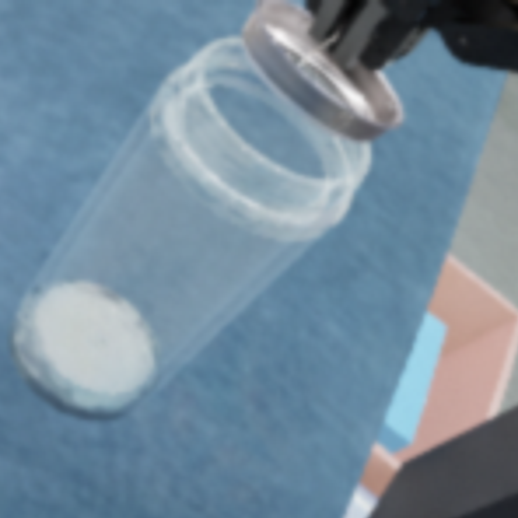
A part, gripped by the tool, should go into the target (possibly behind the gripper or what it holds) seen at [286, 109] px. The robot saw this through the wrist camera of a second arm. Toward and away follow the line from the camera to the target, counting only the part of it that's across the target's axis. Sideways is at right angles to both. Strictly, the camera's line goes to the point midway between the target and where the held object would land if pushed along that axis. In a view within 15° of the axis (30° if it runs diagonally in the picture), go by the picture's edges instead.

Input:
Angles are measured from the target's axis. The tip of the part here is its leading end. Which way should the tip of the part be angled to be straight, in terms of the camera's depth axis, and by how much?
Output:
Away from the camera, 15.2°
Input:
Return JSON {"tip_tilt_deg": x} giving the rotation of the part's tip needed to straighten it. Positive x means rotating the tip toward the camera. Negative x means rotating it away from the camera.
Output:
{"tip_tilt_deg": -15.2}
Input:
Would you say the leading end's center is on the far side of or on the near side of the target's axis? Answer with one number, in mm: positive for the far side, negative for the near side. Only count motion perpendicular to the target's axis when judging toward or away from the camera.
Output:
3
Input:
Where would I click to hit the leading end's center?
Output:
[303, 89]
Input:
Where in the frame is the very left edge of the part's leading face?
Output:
[243, 40]
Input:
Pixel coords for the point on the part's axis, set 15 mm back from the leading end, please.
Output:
[332, 59]
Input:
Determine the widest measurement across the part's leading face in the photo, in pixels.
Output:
154 px
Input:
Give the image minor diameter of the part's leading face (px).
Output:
49 px
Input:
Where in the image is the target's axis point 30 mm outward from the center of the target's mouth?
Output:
[334, 55]
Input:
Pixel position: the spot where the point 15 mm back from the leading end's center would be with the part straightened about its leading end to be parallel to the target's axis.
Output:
[326, 62]
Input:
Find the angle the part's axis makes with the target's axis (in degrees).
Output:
15.5°
